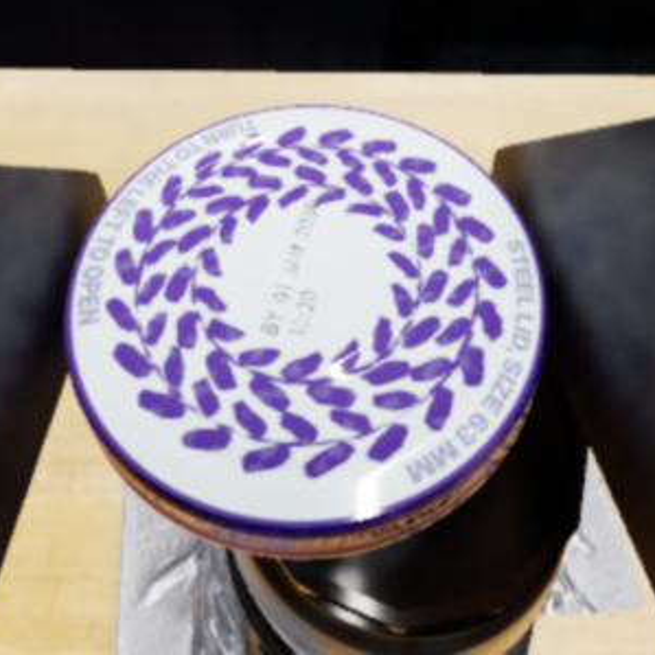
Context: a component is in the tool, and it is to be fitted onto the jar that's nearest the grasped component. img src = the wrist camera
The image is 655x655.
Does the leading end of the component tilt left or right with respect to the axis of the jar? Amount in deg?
0°

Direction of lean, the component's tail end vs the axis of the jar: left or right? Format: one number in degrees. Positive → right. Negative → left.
0

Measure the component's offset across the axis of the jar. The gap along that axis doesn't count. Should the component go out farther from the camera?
No

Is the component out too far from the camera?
Yes

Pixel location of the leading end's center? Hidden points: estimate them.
[308, 300]

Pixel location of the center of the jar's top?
[405, 409]

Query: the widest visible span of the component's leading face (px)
464

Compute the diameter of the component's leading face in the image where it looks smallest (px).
421

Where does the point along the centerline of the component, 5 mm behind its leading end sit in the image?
[307, 283]

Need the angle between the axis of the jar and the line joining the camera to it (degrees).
20

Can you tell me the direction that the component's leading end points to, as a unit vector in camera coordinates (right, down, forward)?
[0.01, 0.63, 0.77]

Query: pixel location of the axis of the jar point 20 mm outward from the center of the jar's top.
[417, 360]

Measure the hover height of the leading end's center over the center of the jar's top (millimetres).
22.7

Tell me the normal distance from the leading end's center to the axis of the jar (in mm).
17.6
